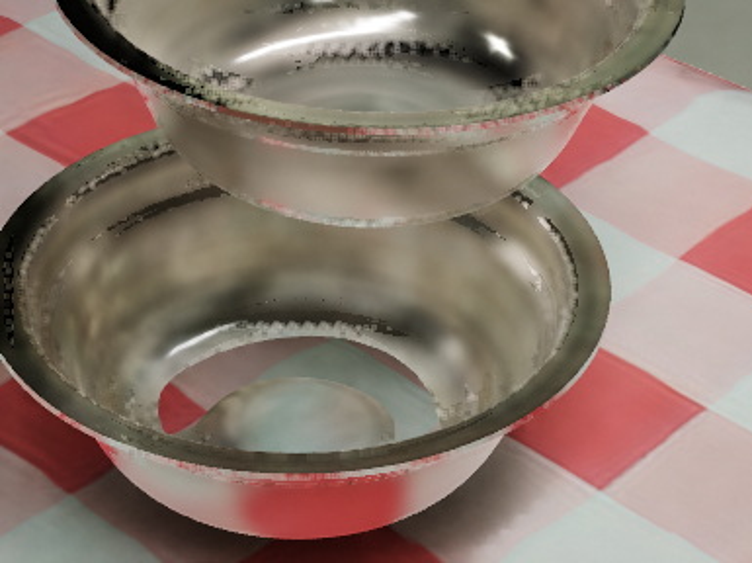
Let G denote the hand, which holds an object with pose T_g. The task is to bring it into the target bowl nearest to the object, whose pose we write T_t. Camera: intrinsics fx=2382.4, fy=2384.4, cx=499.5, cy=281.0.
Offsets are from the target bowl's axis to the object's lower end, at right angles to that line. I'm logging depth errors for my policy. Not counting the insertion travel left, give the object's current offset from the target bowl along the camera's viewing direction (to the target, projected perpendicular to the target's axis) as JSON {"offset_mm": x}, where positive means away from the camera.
{"offset_mm": 30.4}
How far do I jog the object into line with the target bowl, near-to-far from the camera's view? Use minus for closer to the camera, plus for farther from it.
-30.4 mm
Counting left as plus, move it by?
14.4 mm
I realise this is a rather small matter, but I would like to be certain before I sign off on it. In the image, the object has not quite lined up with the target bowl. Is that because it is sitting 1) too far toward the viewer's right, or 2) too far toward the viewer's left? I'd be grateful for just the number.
1
